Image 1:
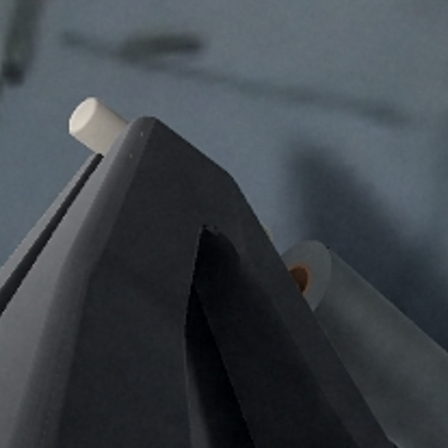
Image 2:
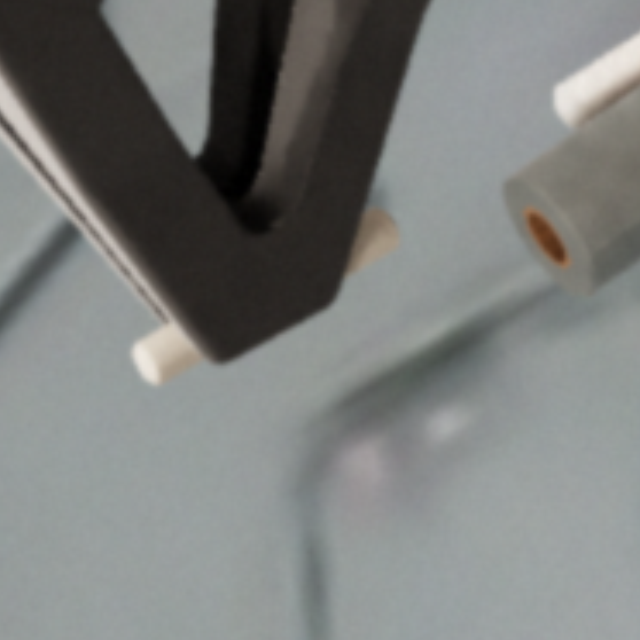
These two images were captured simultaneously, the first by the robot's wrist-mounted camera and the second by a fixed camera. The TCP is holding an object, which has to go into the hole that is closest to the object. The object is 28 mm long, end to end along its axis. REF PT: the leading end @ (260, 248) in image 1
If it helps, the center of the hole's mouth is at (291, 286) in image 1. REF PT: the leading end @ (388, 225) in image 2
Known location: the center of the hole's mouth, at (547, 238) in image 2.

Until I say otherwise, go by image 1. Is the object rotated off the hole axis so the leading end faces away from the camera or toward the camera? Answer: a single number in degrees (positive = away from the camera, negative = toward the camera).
5

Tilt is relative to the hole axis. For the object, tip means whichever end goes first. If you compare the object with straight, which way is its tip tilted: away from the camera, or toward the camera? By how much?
Away from the camera, 5 degrees

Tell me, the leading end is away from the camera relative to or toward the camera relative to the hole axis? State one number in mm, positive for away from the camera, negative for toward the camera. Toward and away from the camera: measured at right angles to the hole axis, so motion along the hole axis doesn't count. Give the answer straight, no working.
-9.4

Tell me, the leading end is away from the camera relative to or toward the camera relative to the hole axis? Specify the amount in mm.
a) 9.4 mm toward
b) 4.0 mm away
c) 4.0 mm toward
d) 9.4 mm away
a

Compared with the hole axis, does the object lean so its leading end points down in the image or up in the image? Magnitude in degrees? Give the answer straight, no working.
Up, 3°

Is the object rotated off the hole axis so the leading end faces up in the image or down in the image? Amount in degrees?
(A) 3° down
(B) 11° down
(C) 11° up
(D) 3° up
D

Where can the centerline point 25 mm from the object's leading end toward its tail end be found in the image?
(102, 129)

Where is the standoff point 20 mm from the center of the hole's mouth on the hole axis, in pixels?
(183, 194)

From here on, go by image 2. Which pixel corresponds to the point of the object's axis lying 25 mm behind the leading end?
(171, 350)

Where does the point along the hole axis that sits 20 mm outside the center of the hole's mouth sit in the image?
(381, 353)

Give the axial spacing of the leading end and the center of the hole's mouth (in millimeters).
12.6 mm

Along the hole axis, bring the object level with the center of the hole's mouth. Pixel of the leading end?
(493, 154)

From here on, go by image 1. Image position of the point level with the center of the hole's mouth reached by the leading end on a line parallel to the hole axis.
(332, 309)

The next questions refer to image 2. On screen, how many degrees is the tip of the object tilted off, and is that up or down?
4°, down

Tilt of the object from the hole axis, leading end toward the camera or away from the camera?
Away

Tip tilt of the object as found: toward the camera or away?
As found, the tip is tilted 4° away from the camera.

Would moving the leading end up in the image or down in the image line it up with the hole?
Down
